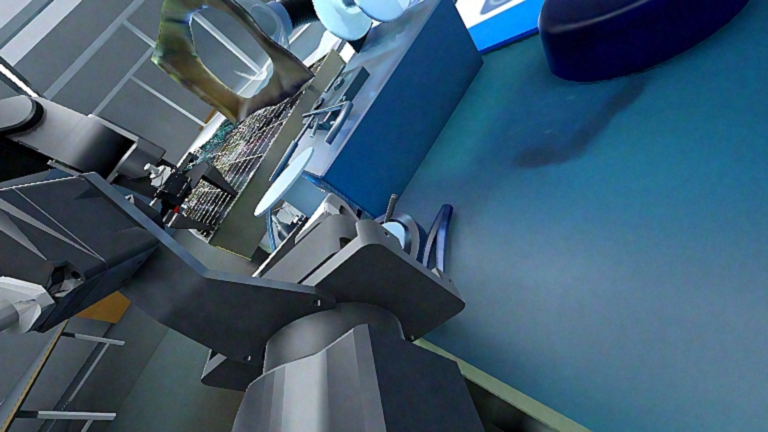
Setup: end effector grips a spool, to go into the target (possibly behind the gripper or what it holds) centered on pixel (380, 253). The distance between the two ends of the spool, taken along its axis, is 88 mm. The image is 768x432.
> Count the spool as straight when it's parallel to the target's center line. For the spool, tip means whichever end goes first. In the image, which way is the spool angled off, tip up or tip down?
Tip down
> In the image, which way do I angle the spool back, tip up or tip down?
Tip up
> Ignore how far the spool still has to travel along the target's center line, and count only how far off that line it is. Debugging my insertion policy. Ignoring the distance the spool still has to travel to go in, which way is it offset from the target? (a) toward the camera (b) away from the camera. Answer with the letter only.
a
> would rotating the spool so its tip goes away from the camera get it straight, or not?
yes
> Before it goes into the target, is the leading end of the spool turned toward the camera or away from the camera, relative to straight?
toward
